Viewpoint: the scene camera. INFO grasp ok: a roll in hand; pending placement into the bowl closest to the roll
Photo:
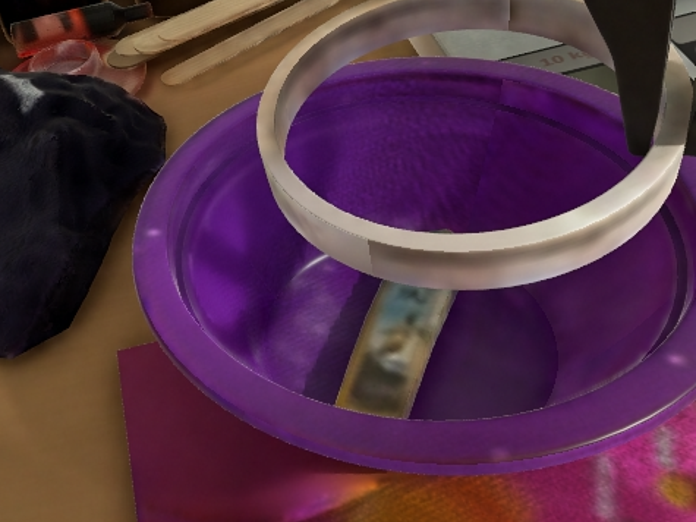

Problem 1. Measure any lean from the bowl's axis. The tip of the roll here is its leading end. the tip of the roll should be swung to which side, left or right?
left
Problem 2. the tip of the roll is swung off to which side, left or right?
right
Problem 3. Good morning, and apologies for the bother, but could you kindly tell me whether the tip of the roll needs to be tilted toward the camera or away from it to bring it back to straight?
Toward
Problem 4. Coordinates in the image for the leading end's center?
[451, 135]
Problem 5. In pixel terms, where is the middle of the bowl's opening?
[404, 205]
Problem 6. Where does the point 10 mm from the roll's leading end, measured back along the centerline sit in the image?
[450, 106]
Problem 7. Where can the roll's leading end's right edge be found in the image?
[680, 125]
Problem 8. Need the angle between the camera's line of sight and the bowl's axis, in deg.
47°
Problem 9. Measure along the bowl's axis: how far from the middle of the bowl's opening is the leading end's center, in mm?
25.3 mm
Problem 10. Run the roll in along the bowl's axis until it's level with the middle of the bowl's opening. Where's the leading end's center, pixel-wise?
[446, 207]
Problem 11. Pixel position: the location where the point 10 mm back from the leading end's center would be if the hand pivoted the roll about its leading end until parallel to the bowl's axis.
[453, 103]
